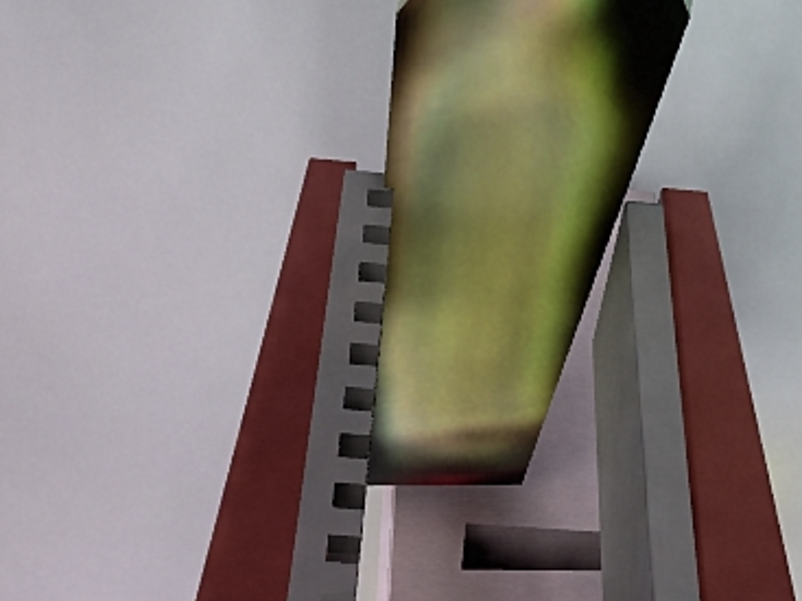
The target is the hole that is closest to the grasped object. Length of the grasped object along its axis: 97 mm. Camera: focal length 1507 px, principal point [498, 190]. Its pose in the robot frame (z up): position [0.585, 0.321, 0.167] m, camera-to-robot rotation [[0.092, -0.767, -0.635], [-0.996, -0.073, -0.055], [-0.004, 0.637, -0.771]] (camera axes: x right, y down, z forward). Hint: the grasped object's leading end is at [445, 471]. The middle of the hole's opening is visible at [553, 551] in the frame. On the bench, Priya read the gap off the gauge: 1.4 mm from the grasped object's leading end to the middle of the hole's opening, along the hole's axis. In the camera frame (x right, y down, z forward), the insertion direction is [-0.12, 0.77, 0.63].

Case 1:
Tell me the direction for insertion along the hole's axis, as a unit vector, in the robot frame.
[-1.00, 0.02, 0.00]

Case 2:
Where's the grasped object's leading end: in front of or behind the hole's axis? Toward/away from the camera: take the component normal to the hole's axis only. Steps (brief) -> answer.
Leading end at [445, 471], hole at [553, 551]
Gap along the axis ≈ 1.4 mm
Pushed straight in, it lands at [443, 480]
Its miss has a component of 49.6 px away from the viewer
Scale that way ≈ 7.16 px/mm
Offset = 49.6 / 7.16 = 6.9 mm
=> Behind

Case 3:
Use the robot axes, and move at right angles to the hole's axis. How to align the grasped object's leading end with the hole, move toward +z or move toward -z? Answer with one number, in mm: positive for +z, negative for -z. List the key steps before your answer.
Move to the right ≈ 13.4 mm, along [-0.02, -0.99, 0.14]
Move away from the viewer ≈ -6.9 mm, along [0.00, -0.14, -0.99]
z: 13.4 × 0.14 + -6.9 × -0.99 = 8.7 mm
=> 8.7

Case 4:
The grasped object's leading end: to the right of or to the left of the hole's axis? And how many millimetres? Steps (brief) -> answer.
Leading end at [445, 471], hole at [553, 551]
Gap along the axis ≈ 1.4 mm
Pushed straight in, it lands at [443, 480]
Its miss has a component of 120.4 px to the left
Scale that way ≈ 8.98 px/mm
Offset = 120.4 / 8.98 = 13.4 mm
=> Left, 13.4 mm

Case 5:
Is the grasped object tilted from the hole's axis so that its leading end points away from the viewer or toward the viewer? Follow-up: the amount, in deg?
Away, 17 deg

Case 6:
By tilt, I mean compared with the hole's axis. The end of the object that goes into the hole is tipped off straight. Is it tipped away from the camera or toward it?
away

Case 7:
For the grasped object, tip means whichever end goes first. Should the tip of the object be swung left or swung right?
It should be swung right.
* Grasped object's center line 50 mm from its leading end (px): [488, 241]
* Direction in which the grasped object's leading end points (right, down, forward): [-0.10, 0.55, 0.83]
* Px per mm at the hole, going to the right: 9.1
